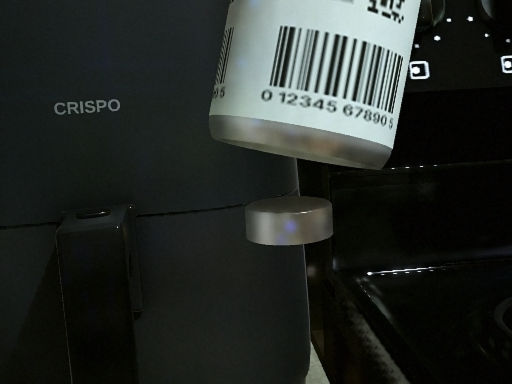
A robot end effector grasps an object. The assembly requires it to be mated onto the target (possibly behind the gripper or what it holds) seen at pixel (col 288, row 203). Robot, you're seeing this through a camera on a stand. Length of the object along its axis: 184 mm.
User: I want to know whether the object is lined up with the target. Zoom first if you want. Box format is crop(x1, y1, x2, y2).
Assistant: crop(170, 0, 480, 310)
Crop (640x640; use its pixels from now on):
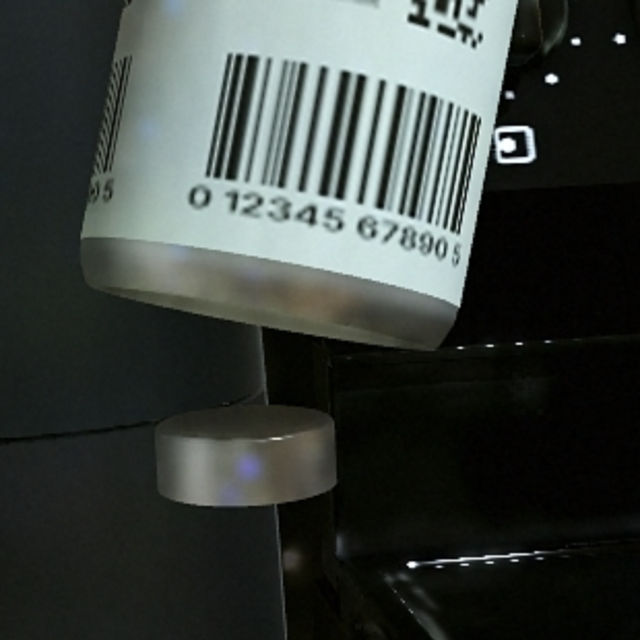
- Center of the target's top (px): (243, 419)
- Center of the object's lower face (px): (260, 318)
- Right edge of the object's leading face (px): (439, 351)
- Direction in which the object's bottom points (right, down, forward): [-0.18, 0.98, 0.02]
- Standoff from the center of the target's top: 15.2 mm
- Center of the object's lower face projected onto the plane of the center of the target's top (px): (265, 425)
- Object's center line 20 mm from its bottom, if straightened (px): (253, 173)

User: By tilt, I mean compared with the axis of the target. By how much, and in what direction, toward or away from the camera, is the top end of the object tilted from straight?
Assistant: 9° away from the camera

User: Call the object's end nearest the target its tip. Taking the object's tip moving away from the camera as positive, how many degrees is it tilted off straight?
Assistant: -9°

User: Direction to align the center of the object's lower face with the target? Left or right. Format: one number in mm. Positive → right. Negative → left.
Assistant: -3.0

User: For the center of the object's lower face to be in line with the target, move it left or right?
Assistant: Left

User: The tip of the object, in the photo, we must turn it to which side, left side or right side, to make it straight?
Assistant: right

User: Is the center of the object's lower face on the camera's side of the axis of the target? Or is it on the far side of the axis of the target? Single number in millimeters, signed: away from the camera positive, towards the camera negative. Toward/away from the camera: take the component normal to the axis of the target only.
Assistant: -5.3

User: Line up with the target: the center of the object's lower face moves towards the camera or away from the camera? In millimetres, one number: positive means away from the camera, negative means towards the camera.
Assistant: +5.3
